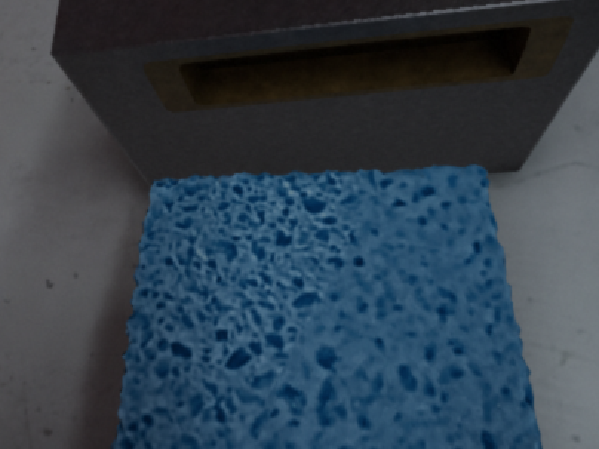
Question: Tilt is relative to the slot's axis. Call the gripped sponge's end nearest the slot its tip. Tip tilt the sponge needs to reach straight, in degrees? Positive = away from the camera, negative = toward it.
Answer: -5°
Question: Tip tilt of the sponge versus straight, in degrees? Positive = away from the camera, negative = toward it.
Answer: +5°
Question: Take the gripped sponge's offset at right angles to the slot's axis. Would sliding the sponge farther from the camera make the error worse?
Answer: Yes
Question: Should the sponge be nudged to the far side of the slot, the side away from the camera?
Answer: No
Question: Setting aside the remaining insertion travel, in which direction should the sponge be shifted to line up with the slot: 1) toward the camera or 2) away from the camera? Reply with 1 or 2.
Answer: 1
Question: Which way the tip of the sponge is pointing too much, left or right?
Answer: It points too much to the right.
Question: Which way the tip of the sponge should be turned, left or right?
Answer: It should be turned to the left.
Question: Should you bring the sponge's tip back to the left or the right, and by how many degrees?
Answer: The left, 2°
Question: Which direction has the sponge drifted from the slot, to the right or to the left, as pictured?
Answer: It has drifted to the left.
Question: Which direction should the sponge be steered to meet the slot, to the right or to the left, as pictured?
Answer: It should be steered to the right.
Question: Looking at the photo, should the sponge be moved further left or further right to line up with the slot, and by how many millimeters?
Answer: Further right, 10.8 mm
